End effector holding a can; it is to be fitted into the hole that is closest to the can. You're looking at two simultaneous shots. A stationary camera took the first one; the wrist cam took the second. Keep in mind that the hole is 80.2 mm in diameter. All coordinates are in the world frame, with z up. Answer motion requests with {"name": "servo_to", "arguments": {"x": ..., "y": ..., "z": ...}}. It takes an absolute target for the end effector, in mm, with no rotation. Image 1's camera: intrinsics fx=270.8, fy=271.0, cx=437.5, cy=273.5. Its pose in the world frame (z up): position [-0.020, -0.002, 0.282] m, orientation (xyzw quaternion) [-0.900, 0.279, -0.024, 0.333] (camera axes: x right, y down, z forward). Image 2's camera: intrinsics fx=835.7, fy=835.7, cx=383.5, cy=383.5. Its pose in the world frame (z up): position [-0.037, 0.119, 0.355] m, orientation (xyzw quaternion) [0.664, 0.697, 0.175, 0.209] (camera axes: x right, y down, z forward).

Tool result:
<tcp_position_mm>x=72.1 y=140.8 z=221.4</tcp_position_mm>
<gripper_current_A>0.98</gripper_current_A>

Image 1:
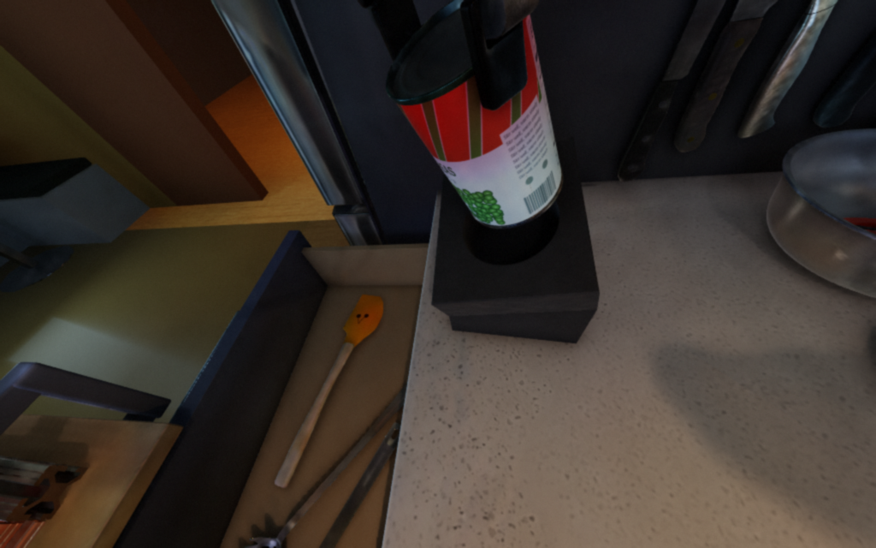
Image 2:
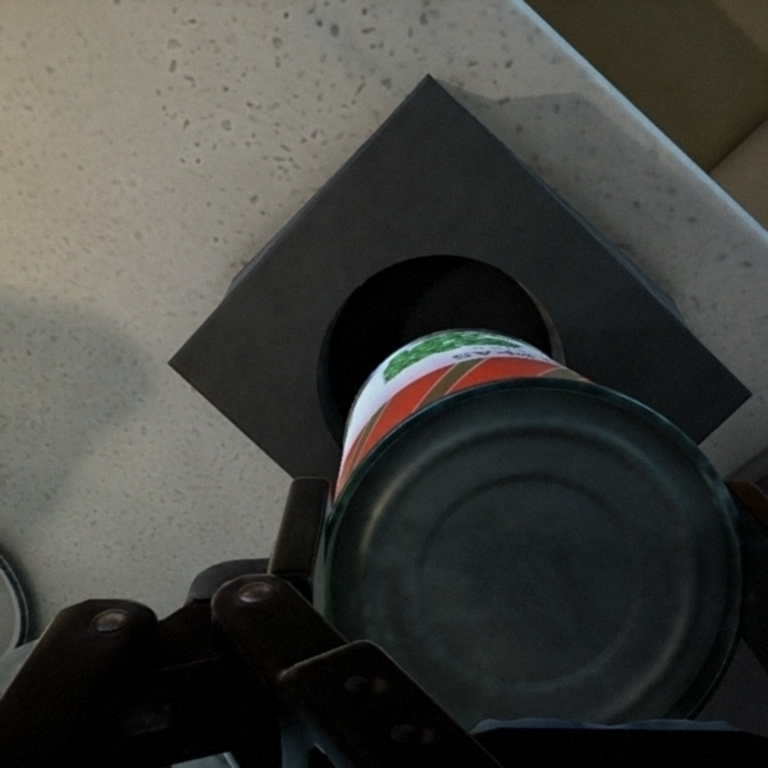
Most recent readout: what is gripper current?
0.98 A
